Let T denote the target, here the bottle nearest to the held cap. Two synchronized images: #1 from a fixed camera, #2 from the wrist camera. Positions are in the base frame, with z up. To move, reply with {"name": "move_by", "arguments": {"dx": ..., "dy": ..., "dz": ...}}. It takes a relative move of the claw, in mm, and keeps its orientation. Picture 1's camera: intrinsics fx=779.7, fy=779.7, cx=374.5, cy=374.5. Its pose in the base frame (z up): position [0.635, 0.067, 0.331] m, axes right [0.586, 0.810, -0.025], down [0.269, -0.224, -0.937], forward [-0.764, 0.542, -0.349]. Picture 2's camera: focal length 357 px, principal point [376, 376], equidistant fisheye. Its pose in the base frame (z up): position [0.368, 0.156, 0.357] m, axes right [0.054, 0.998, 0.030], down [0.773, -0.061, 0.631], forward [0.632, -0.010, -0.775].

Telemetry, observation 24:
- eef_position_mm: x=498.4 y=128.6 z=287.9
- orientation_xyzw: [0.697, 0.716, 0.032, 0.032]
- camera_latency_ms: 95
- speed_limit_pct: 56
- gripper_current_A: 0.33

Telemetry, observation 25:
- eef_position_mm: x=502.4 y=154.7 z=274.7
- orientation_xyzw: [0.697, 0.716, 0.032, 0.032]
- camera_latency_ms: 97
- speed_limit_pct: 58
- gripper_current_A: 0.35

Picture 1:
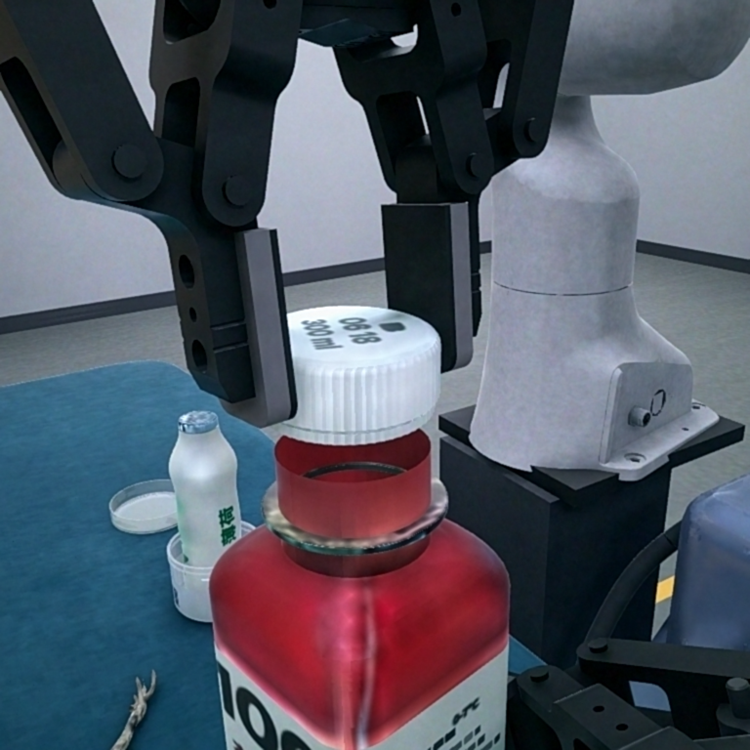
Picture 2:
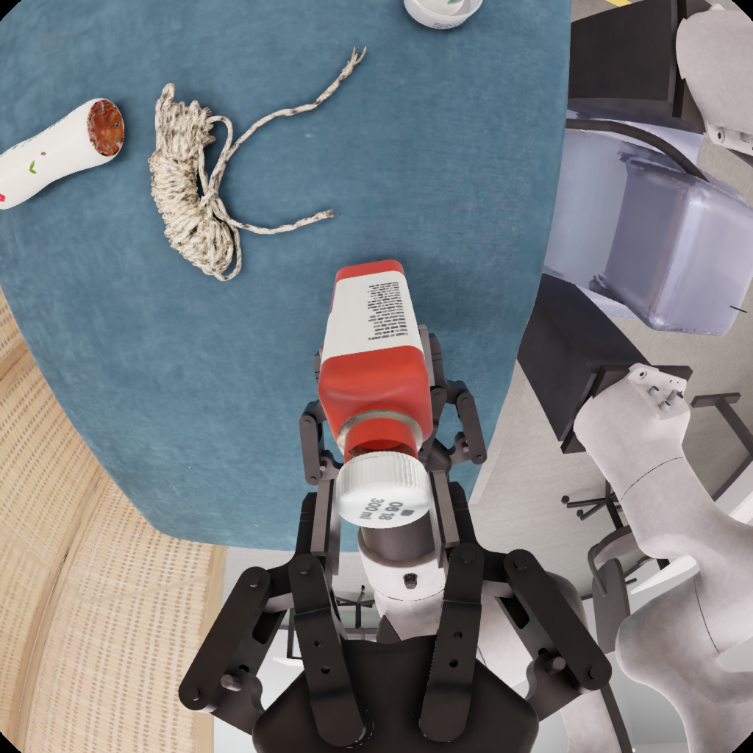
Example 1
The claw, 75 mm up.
{"name": "move_by", "arguments": {"dx": 0.0, "dy": 0.0, "dz": 75.0}}

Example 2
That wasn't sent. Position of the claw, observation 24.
x=498.4 y=128.6 z=287.9

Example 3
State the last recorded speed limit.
58%

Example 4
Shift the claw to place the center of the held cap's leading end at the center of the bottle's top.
{"name": "move_by", "arguments": {"dx": 2.1, "dy": -0.2, "dz": -21.8}}
